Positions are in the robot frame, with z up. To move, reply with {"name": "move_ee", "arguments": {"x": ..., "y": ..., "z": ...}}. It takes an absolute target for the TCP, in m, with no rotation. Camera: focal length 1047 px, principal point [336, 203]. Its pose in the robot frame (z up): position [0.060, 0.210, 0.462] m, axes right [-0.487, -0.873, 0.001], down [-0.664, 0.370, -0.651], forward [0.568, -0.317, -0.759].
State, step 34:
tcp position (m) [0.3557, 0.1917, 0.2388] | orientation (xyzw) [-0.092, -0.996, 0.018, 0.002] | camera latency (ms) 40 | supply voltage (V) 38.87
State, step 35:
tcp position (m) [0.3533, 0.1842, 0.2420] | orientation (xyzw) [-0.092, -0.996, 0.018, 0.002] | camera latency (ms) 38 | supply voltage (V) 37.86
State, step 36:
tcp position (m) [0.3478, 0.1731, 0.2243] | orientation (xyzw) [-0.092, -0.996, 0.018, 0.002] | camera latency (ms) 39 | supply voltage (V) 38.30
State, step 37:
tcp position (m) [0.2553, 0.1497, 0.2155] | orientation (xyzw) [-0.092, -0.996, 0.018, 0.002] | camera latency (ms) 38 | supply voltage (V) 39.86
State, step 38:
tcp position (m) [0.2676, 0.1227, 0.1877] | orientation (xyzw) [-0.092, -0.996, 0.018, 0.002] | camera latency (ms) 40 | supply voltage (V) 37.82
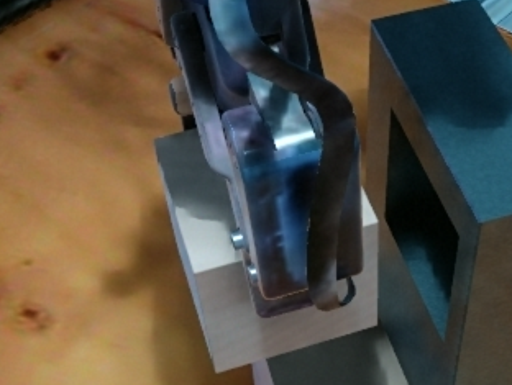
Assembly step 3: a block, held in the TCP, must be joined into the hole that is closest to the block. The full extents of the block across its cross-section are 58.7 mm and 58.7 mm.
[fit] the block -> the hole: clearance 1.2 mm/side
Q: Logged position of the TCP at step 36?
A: [0.3478, 0.1731, 0.2243]

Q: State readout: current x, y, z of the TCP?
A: [0.2676, 0.1227, 0.1877]

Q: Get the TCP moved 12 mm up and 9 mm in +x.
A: {"name": "move_ee", "arguments": {"x": 0.2766, "y": 0.1227, "z": 0.1997}}

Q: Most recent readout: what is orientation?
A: [-0.092, -0.996, 0.018, 0.002]
